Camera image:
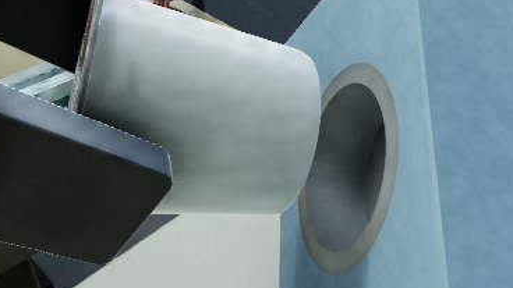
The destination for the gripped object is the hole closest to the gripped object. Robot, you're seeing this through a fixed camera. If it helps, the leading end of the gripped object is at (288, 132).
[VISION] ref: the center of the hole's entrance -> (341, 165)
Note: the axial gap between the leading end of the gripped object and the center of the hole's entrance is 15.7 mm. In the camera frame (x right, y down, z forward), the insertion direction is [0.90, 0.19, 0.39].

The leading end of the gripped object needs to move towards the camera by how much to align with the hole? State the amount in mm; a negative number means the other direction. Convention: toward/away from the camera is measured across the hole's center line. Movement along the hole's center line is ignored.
-3.5

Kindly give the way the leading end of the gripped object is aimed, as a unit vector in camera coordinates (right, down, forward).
[0.91, 0.19, 0.38]

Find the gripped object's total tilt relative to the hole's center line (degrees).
1°
